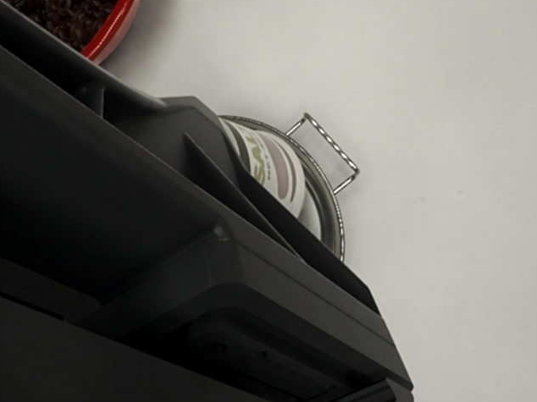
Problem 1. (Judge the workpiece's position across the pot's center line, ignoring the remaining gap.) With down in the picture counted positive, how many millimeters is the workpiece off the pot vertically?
-18.3 mm
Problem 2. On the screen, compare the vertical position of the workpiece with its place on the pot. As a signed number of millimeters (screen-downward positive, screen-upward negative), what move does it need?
+18.3 mm
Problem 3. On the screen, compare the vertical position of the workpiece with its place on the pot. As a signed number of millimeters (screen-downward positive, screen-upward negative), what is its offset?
-18.3 mm
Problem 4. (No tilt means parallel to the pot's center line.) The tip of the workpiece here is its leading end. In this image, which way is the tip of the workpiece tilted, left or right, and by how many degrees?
Right, 15 degrees
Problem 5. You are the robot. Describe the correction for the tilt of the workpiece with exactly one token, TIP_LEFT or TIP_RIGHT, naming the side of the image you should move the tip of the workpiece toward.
TIP_LEFT
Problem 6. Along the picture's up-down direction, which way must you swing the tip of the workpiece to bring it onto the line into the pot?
Upward
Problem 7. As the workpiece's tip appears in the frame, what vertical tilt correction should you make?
Tip tilted up
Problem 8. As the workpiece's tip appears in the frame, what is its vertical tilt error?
Tip tilted down
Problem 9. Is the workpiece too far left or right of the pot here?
right
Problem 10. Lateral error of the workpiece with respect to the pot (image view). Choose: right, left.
Right
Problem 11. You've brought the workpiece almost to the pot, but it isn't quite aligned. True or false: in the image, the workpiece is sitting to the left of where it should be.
False
